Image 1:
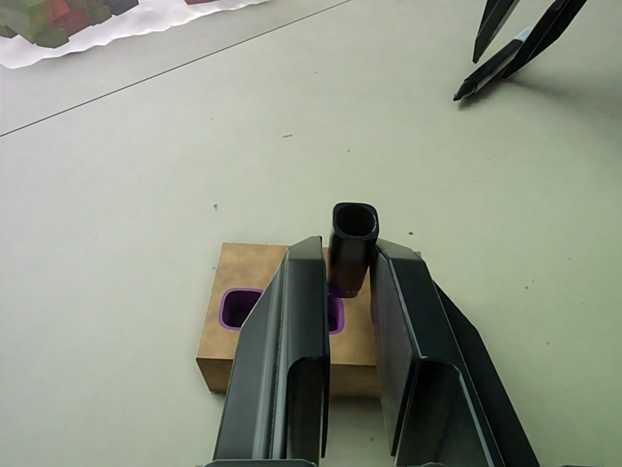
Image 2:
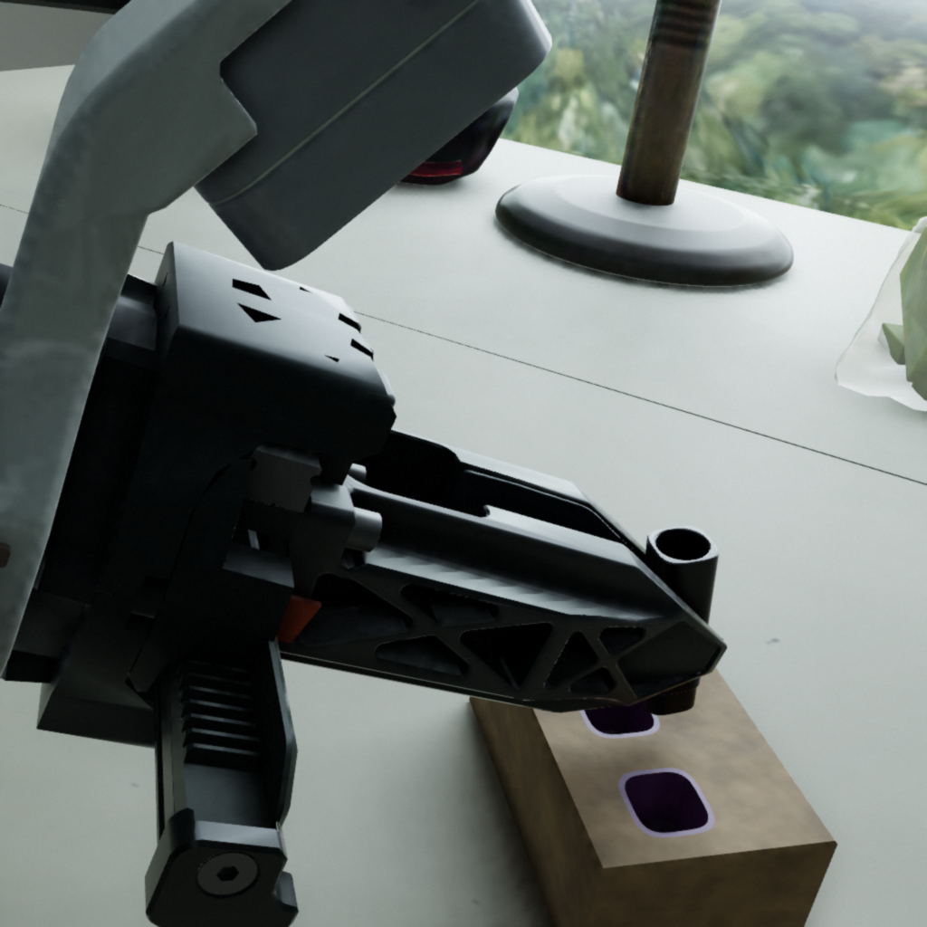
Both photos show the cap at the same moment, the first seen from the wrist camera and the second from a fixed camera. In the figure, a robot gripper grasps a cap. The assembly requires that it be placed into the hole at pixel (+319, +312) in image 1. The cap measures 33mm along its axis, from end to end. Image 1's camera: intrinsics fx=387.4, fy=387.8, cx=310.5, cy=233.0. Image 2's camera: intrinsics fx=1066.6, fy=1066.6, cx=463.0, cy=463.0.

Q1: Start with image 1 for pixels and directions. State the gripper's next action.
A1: Tilt the cap's back end 7° away from the camera, pivoting on its leading end. Shift the cap 5.5 mm left and 6.1 mm toward the camera. Then guide it straight in.
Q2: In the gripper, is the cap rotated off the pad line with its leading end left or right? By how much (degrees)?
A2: 0°
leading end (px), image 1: (342, 284)
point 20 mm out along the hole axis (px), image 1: (324, 274)
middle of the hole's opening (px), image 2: (616, 709)
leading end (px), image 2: (664, 697)
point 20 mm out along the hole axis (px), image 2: (638, 623)
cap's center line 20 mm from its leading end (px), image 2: (675, 607)
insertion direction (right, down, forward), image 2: [-0.13, 0.88, 0.46]
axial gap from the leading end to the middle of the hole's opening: 7.7 mm
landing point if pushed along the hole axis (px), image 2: (655, 730)
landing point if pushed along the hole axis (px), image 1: (339, 298)
